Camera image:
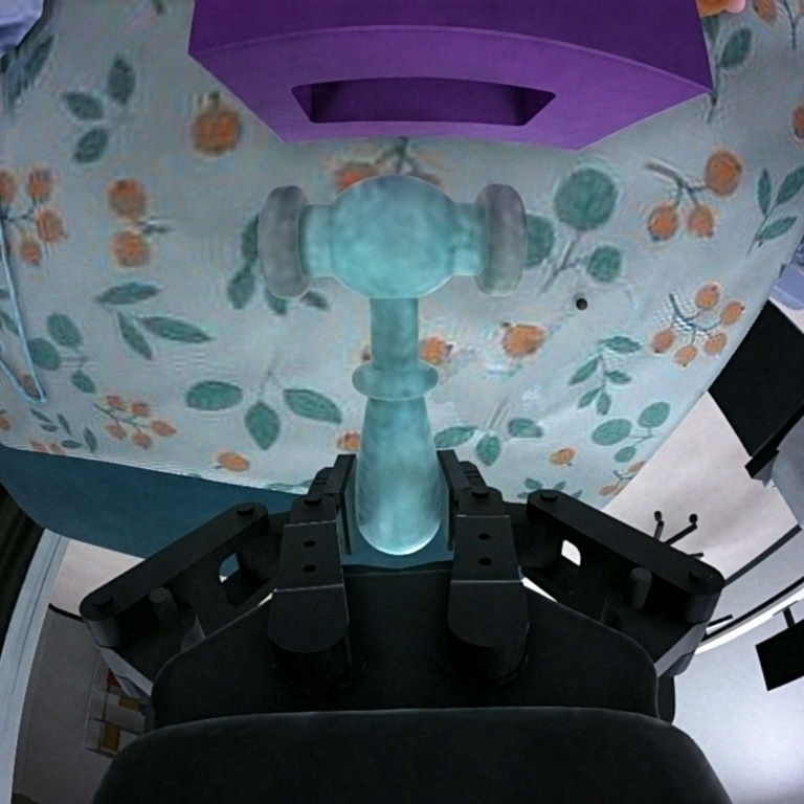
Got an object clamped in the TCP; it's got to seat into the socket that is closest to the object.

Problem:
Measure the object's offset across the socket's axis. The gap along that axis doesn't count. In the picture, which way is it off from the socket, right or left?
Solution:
left
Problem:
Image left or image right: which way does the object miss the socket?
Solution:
Image left
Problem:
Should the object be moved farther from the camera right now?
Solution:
Yes
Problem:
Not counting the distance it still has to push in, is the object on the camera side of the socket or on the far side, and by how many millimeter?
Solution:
On the camera side, 2.3 mm.
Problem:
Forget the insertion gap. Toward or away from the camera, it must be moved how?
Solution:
Away from the camera
